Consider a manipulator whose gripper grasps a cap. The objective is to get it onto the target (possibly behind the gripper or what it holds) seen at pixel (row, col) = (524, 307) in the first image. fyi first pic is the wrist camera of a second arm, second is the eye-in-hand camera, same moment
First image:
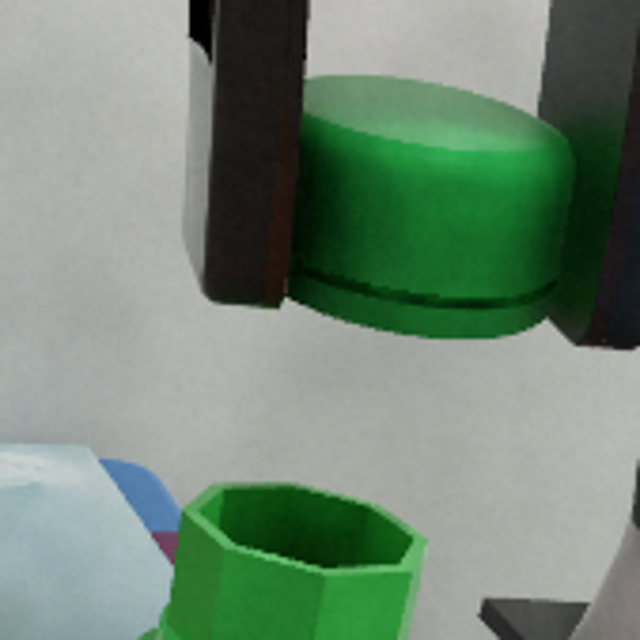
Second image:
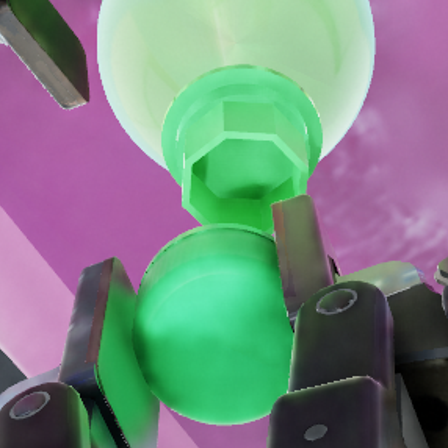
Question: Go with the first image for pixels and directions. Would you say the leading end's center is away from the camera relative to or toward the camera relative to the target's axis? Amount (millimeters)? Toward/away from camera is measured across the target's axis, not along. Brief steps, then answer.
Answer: The first image: leading end at (399, 270), target at (307, 524)
The second image: leading end at (225, 305), target at (244, 186)
Let g be the gap along the axis, d the offset away from the first image's camera, and s the offset to the right in the first image
s ≈ 4.9 mm
In the first image it looks 26.0 mm out along the axis: 0.94 g + 0.34 d - 0.01 s = 26.0
In the second image it looks 19.9 mm out along the axis: 0.51 g + 0.86 d + 0.04 s = 19.9
Solving: g = 24.7 mm, d = 8.2 mm
So: away, 8.2 mm

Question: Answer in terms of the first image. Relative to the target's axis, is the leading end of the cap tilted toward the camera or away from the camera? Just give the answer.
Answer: away

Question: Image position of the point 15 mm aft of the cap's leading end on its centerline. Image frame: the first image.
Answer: (418, 124)

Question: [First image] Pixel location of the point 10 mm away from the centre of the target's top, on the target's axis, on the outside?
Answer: (323, 425)

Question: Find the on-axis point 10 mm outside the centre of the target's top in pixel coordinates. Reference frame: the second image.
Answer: (246, 215)

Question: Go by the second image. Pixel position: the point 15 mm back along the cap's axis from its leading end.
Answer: (225, 342)

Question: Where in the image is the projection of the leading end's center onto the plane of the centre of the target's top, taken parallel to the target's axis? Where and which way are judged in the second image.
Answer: (223, 226)

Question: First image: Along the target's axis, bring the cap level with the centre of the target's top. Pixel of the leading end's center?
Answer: (360, 507)

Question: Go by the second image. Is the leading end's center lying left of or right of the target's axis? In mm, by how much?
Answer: left, 4.3 mm
